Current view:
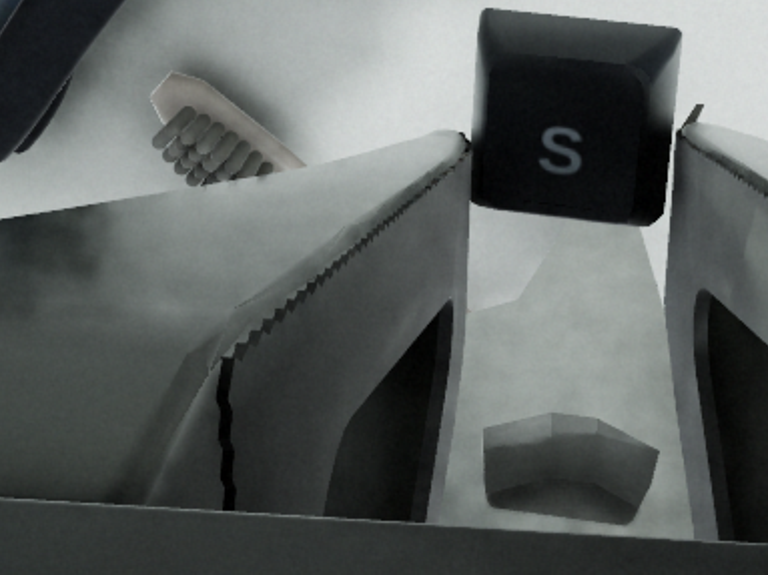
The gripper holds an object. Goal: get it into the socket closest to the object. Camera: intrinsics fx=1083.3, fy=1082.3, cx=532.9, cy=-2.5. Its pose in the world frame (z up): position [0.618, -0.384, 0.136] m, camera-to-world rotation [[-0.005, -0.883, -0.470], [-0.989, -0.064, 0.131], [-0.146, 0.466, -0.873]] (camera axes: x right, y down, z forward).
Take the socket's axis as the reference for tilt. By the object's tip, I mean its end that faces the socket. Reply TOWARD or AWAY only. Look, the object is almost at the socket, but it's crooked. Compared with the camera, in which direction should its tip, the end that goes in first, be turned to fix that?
AWAY
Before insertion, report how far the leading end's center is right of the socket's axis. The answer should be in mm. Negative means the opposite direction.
-1
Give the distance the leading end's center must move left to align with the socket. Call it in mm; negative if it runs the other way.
-1
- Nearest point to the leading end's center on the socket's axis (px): (569, 205)
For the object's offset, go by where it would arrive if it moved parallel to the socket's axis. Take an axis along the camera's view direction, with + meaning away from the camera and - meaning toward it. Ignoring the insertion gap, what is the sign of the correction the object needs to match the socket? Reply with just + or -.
+
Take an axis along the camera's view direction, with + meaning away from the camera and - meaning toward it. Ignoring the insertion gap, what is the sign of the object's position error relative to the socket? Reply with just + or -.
-
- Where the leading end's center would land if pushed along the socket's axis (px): (558, 479)
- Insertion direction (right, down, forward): [0.01, 0.88, 0.47]
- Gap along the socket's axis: 34 mm
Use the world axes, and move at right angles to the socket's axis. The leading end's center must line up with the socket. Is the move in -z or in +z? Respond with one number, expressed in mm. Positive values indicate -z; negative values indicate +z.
2
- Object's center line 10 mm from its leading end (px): (569, 113)
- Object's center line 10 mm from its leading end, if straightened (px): (561, 127)
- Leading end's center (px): (561, 219)
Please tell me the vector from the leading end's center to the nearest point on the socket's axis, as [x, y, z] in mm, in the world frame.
[0.0, -0.5, -2.0]
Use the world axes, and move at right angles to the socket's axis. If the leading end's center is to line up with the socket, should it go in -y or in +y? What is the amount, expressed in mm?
1 mm -y
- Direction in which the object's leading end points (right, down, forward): [-0.07, 0.97, 0.23]
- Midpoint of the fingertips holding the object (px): (570, 188)
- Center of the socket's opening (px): (566, 463)
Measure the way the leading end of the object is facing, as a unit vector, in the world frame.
[-0.97, 0.04, 0.26]
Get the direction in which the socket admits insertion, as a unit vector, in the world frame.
[-1.00, 0.00, 0.00]
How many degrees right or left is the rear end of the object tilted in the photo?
4° right.
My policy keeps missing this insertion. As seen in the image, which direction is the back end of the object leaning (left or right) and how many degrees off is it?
Right, 4 degrees
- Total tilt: 15°
